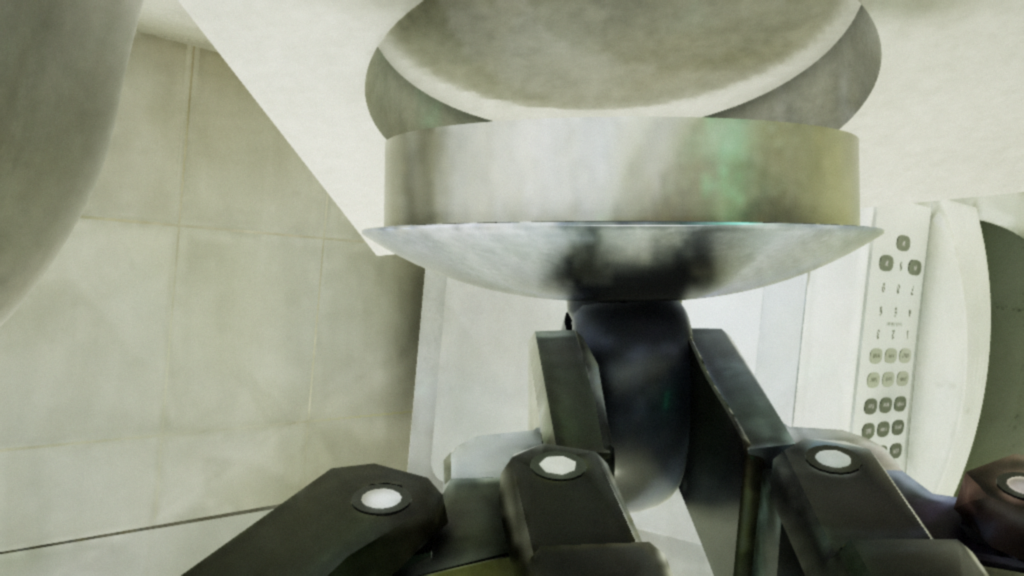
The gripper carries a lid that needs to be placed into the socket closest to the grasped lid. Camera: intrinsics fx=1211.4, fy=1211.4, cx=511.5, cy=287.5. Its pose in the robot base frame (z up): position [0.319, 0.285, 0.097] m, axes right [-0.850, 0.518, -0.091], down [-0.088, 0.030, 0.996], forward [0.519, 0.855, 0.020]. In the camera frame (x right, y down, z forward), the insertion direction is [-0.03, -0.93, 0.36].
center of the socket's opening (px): (619, 97)
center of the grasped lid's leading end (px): (618, 145)
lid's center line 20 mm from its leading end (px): (617, 283)
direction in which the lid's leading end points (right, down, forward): [0.00, -1.00, -0.01]
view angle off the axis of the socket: 60°
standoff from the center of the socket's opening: 13 mm
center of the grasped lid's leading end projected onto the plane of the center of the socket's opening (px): (612, 66)
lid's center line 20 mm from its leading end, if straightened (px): (626, 273)

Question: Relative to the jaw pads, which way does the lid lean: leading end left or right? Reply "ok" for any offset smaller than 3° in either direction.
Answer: ok

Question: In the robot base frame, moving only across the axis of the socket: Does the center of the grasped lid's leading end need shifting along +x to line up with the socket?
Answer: yes

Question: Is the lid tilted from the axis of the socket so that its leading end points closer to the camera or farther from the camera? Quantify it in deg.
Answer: 22° closer

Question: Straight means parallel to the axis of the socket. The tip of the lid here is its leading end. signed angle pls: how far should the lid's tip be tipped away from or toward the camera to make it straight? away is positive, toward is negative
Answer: +22°

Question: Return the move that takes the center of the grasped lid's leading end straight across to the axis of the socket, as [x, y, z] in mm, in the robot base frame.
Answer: [2.7, 8.4, 3.3]

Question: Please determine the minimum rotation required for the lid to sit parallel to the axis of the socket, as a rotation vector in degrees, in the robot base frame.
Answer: [18, -13, 2]

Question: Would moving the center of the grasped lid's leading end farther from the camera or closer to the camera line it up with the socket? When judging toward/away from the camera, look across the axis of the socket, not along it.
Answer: farther

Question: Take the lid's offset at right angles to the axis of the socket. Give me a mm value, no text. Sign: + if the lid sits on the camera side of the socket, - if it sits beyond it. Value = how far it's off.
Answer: 9

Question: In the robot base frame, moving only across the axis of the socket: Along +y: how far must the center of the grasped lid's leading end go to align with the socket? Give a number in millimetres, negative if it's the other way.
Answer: 8

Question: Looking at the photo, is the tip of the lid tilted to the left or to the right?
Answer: To the right.

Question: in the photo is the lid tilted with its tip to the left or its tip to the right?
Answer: right

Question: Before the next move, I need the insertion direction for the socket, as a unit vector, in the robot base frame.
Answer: [0.29, 0.26, -0.92]
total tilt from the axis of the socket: 22°
